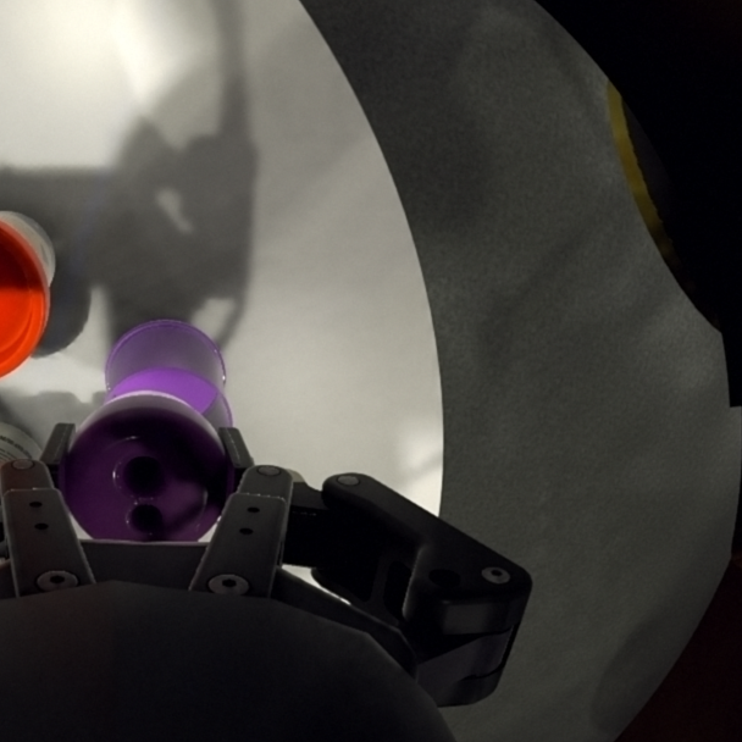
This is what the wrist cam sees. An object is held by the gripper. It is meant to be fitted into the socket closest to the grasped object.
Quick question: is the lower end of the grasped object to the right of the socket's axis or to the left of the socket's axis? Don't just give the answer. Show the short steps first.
Leading end at (146, 452), socket at (166, 428)
Gap along the axis ≈ 12.7 mm
Pushed straight in, it lands at (147, 432)
Its miss has a component of 18.2 px to the left
Scale that way ≈ 3.08 px/mm
Offset = 18.2 / 3.08 = 5.9 mm
So: left
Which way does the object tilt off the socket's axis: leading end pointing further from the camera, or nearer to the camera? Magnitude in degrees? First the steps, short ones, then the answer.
Leading end at (146, 452)
20 mm back along its center line: (146, 481)
If it were straight, that would be at (145, 489)
The difference has a component of 7.2 px nearer to the camera
At about 2.97 px/mm, that's 7.2 / 2.97 = 2.4 mm
Its tail end leans asin(2.4 / 20) = 7° that way, so its leading end points further from the camera
So: 7 deg further
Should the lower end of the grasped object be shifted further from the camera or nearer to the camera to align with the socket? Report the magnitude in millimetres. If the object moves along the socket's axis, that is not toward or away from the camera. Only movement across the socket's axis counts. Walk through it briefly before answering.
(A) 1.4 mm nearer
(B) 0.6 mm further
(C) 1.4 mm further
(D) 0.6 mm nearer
Leading end at (146, 452), socket at (166, 428)
Gap along the axis ≈ 12.7 mm
Pushed straight in, it lands at (147, 432)
Its miss has a component of 3.9 px further from the camera
Scale that way ≈ 2.69 px/mm
Offset = 3.9 / 2.69 = 1.4 mm
So: A
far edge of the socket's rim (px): (164, 481)
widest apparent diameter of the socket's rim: 126 px
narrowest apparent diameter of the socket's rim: 110 px
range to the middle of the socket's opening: 19.4 cm
